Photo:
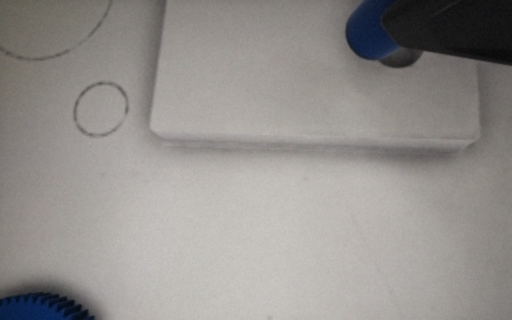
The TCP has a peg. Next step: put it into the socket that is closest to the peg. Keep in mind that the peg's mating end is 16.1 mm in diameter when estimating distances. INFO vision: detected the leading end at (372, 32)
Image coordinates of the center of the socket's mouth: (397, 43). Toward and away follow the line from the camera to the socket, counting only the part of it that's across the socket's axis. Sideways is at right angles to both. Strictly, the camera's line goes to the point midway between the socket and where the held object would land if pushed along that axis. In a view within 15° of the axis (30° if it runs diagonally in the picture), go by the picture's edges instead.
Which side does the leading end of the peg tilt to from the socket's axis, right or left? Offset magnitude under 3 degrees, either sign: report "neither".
left
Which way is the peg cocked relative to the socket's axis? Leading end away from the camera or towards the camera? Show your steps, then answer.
Leading end at (372, 32)
10 mm back along its center line: (387, 19)
If it were straight, that would be at (378, 11)
The difference has a component of 4.4 px towards the camera
At about 3.54 px/mm, that's 4.4 / 3.54 = 1.2 mm
Its top leans asin(1.2 / 10) = 7° that way, so its leading end points away from the camera
Answer: away
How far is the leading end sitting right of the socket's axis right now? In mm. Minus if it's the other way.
-8.1
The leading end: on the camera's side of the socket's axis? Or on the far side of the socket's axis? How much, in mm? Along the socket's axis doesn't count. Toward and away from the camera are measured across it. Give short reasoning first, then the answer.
Leading end at (372, 32), socket at (397, 43)
Gap along the axis ≈ 16.8 mm
Pushed straight in, it lands at (364, 60)
Its miss has a component of 25.5 px towards the camera
Scale that way ≈ 2.84 px/mm
Offset = 25.5 / 2.84 = 9.0 mm
Answer: 9.0 mm to the camera's side
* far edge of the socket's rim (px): (405, 21)
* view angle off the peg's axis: 28 degrees
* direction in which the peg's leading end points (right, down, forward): [-0.09, 0.00, 1.00]
